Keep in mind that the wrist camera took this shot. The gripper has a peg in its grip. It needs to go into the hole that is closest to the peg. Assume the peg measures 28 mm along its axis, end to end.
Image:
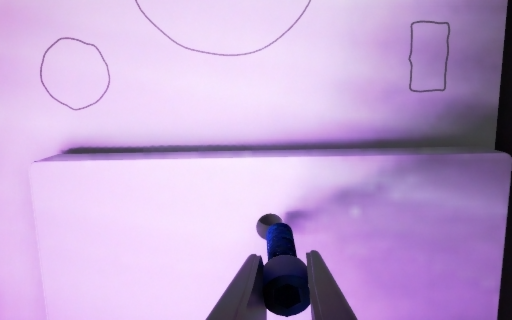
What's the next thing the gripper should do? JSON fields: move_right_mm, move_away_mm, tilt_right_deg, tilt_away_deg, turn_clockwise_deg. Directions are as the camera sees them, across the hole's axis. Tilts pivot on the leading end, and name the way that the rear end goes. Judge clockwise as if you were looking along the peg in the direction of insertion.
{"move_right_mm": -2.5, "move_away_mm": 0.4, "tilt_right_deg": 0, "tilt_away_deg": -11, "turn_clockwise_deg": 0}
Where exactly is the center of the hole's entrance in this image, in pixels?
(270, 227)
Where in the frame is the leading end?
(279, 233)
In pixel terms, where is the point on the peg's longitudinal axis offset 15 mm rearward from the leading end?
(283, 263)
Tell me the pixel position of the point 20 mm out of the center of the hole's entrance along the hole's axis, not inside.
(272, 252)
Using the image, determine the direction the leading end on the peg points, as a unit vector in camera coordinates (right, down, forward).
[-0.01, -0.36, 0.93]
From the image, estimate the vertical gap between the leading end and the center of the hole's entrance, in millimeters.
7.1 mm
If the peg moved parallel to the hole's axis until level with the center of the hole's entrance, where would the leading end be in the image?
(278, 225)
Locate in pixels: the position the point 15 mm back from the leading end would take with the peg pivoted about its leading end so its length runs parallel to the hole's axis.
(282, 253)
